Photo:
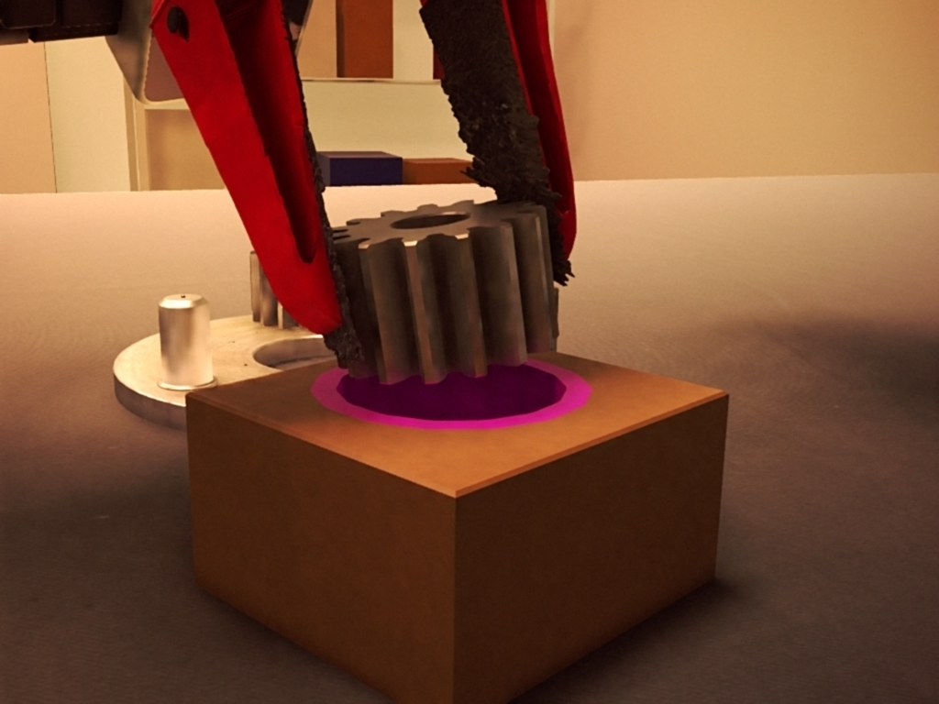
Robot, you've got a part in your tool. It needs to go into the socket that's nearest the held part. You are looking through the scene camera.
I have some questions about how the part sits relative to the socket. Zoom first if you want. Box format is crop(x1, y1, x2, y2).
crop(240, 100, 650, 510)
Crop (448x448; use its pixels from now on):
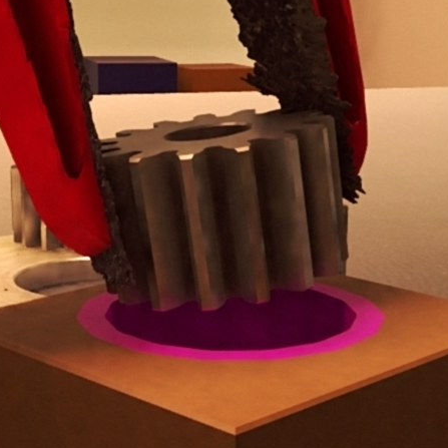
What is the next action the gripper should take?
Tilt the part's upper end 8° right, pivoting on its lower end. Shift the part 0.6 mm right. Then push it straight in.
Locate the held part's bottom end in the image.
(227, 272)
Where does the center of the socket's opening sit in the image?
(231, 312)
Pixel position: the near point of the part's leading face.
(227, 309)
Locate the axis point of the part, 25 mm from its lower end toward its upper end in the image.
(208, 131)
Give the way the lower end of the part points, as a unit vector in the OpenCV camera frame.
[0.13, 0.95, 0.28]
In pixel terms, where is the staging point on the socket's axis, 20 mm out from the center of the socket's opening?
(232, 200)
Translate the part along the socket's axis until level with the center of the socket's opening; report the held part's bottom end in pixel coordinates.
(227, 311)
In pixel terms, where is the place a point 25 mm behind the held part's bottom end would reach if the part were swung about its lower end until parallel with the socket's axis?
(229, 129)
